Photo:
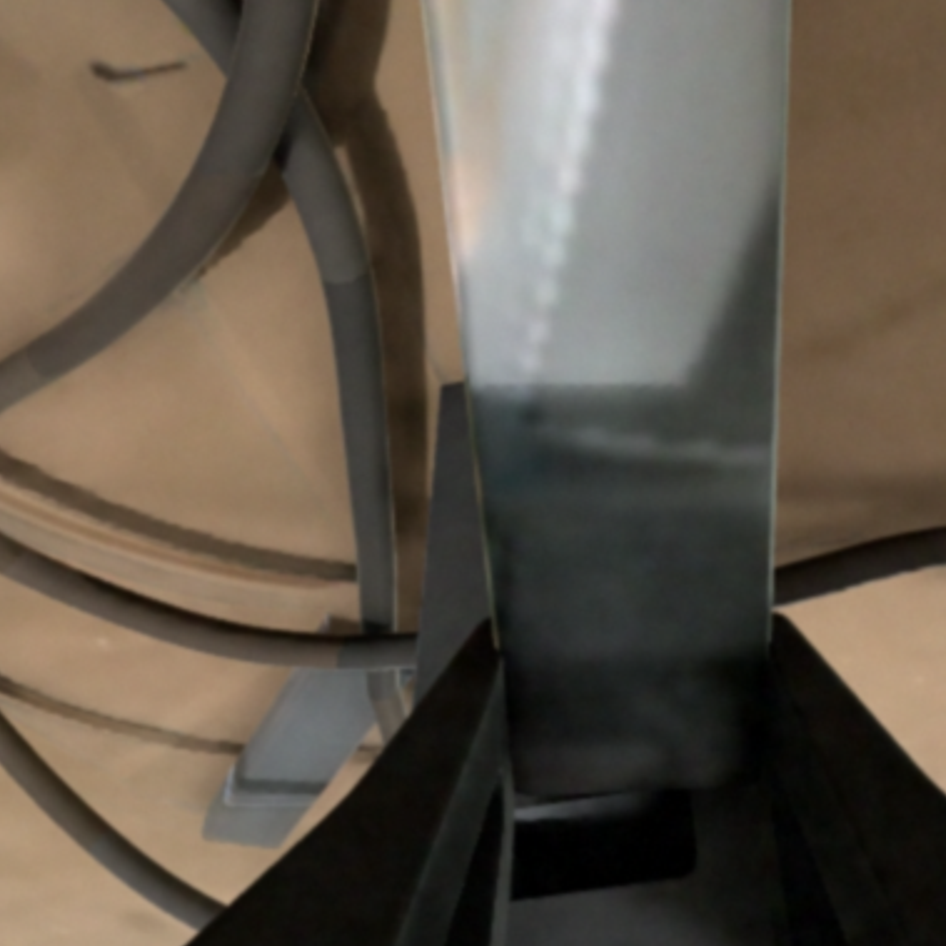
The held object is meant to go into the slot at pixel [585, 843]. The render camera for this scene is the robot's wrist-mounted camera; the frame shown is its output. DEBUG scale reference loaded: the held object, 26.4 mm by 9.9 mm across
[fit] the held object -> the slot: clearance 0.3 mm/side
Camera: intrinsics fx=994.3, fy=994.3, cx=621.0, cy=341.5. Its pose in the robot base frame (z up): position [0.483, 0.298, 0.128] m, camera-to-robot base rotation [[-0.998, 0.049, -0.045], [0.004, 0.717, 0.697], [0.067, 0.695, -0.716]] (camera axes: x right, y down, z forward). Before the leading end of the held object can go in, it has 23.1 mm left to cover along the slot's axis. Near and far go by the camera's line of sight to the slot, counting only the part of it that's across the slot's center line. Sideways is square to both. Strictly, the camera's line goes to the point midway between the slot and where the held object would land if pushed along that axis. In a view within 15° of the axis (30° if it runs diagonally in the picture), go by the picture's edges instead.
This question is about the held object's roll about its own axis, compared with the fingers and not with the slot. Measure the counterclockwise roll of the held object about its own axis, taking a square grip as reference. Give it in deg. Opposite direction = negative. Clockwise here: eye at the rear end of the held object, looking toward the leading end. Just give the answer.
1
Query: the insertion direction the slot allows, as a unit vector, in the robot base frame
[-0.20, 0.98, 0.00]
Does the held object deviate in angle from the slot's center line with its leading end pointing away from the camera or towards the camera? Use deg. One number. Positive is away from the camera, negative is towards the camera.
-14
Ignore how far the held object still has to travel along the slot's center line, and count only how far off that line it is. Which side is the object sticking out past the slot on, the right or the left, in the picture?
right
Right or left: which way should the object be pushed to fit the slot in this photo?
It should be pushed to the left.
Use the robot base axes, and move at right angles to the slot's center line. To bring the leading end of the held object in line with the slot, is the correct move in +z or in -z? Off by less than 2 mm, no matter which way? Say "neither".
neither
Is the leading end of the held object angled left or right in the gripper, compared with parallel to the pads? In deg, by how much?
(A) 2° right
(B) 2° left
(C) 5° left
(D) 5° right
A
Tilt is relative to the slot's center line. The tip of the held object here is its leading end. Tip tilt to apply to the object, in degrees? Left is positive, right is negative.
-18°
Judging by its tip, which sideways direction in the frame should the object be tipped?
Right
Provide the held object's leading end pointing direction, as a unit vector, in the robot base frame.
[-0.01, 0.94, 0.34]
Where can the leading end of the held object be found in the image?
(637,752)
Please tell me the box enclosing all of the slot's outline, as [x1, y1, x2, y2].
[477, 783, 699, 906]
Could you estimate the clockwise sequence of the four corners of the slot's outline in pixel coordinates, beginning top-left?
(480,814), (689,783), (699,874), (477,906)
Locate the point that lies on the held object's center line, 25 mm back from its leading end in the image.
(629,557)
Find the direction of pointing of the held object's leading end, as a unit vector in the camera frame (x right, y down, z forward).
[0.04, 0.91, 0.41]
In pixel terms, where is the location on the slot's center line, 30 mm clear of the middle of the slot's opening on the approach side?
(516,741)
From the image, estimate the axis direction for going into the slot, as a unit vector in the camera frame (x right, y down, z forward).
[0.21, 0.69, 0.69]
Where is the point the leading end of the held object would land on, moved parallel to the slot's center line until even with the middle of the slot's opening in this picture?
(675,830)
